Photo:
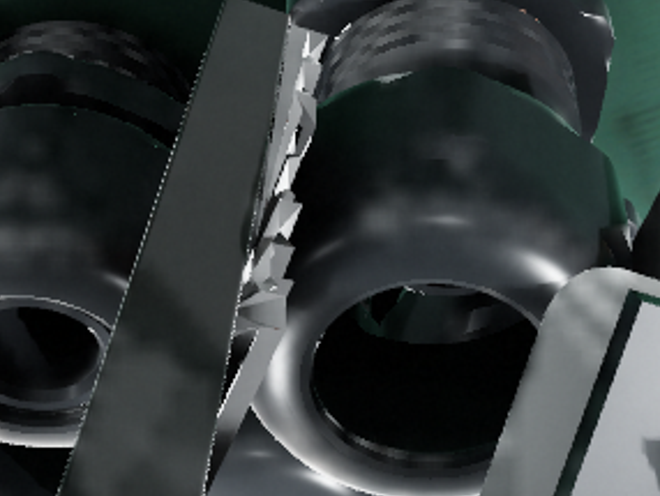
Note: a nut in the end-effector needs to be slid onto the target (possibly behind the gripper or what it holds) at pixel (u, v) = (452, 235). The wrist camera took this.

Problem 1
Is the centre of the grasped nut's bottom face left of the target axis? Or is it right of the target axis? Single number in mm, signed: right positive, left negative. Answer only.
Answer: -2.2
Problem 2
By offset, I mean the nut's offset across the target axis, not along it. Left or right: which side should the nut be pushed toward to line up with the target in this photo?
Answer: right
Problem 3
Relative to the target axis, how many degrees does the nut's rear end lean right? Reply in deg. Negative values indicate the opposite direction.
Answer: -1
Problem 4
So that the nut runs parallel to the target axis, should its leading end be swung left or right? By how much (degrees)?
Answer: left, 1°
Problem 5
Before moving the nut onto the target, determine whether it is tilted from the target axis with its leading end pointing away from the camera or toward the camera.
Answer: away
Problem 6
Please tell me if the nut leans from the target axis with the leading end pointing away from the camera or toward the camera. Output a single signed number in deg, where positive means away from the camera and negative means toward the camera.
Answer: +9
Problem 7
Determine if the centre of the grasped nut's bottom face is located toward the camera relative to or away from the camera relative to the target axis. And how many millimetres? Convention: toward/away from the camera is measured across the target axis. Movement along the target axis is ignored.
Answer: toward, 7.2 mm
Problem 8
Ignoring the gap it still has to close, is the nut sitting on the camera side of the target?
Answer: Yes
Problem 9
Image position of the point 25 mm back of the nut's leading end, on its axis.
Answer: (431, 372)
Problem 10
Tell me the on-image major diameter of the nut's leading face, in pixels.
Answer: 354 px
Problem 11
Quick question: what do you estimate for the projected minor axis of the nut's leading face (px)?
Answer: 289 px
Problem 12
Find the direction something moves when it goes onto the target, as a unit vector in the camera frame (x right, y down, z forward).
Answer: [-0.06, -0.70, 0.71]
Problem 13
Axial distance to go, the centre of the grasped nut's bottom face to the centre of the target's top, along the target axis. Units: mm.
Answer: 5.2 mm
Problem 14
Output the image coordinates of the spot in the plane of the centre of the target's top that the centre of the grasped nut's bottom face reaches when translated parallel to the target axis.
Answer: (430, 189)
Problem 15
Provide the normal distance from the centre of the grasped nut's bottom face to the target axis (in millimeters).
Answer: 7.5 mm
